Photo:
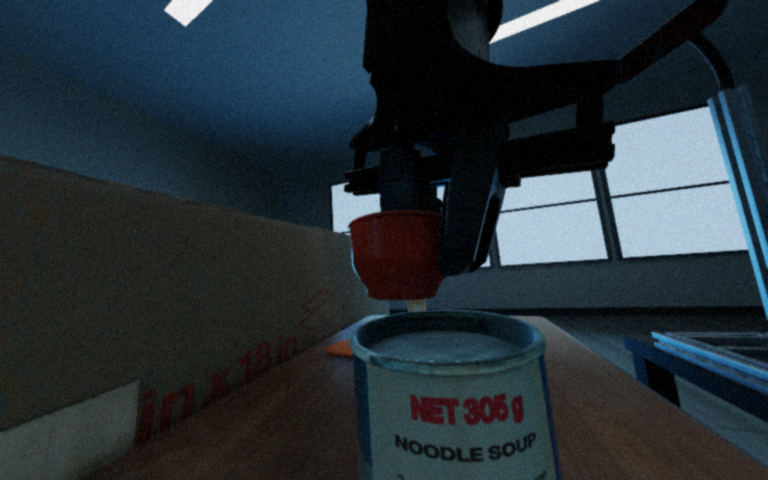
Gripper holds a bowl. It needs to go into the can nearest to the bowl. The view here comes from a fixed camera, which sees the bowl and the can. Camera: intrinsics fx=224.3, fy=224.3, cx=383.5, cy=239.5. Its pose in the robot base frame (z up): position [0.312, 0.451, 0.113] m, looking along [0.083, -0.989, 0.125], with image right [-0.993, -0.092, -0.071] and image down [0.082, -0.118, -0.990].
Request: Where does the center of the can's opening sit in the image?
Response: (437, 326)

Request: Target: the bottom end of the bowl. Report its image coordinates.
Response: (402, 298)

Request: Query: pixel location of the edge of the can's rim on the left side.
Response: (357, 329)

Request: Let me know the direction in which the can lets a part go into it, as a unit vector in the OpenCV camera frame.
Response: [0.07, 0.99, -0.12]

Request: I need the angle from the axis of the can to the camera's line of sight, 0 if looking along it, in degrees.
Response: 75 degrees

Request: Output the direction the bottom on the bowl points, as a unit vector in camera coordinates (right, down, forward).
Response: [0.01, 0.98, -0.20]

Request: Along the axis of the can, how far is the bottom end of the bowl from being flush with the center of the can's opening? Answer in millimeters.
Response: 9.1 mm

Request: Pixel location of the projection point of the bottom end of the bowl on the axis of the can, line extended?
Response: (435, 301)

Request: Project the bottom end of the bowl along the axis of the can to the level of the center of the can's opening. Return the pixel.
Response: (404, 320)

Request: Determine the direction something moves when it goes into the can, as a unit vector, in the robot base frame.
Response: [0.00, 0.00, -1.00]

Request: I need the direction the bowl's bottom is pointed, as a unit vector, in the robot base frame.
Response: [0.05, 0.09, -1.00]

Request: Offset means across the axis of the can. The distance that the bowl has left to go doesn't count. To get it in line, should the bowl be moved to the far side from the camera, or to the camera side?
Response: To the camera side, 11.4 mm.

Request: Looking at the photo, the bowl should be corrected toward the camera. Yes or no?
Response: Yes

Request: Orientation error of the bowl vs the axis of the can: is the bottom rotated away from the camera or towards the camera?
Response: towards

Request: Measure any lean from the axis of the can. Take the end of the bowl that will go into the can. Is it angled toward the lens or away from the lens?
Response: Toward the lens

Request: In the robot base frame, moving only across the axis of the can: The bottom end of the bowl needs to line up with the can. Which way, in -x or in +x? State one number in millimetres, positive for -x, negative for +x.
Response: 12.3

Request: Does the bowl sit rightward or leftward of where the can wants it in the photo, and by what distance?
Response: Leftward, 12.8 mm

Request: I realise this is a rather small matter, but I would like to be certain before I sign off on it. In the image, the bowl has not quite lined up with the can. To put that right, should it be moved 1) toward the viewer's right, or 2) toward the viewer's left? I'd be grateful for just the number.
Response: 1
